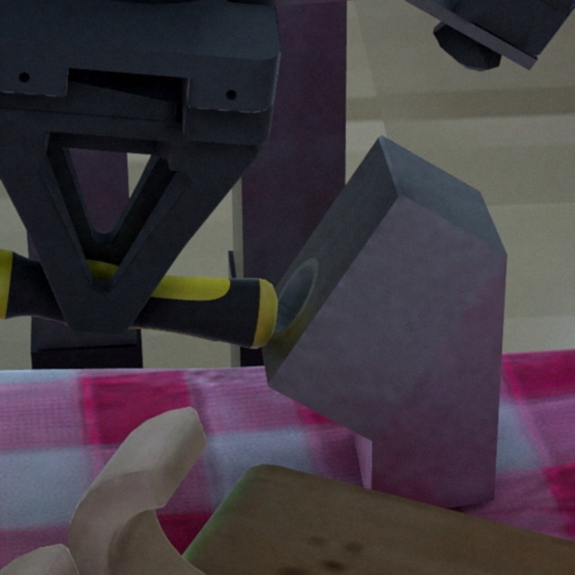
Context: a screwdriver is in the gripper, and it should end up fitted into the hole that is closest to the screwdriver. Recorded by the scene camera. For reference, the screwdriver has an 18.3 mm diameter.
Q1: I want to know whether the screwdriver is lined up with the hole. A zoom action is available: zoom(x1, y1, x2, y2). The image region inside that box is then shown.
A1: zoom(120, 200, 350, 430)
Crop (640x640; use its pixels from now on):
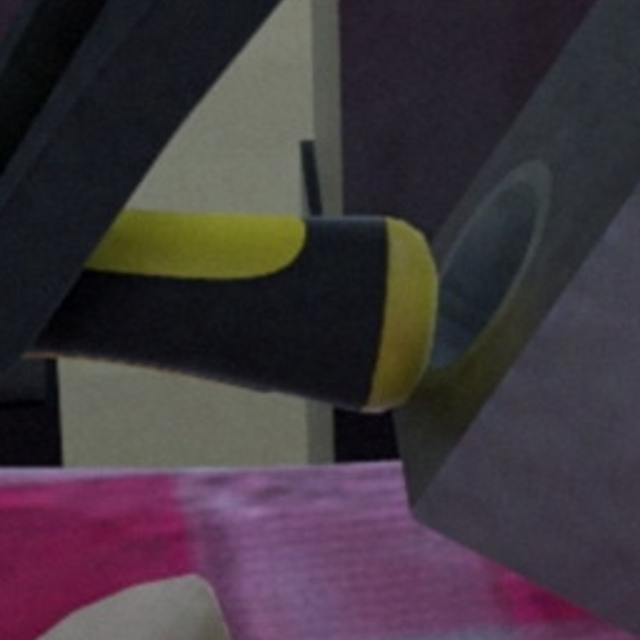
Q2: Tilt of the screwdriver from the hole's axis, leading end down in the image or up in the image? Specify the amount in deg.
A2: Up, 21 degrees
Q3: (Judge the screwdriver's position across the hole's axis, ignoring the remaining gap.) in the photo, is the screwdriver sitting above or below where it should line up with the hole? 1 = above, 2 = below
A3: 2
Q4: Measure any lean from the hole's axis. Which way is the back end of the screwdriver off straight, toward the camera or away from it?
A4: Away from the camera, by 9°.
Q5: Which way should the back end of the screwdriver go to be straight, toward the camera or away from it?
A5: Toward the camera, by 9°.
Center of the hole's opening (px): (480,273)
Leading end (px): (427,320)
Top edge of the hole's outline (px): (530,181)
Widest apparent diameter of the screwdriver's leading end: 170 px
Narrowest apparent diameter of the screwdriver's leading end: 24 px
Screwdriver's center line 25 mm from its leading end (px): (163,290)
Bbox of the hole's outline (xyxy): [423, 180, 538, 367]
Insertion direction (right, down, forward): [0.84, 0.45, 0.30]
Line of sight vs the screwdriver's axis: 82 degrees
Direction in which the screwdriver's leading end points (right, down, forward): [0.98, 0.11, 0.15]
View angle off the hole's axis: 72 degrees
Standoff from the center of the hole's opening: 2.6 mm
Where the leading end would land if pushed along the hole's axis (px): (450,333)
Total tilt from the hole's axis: 23 degrees
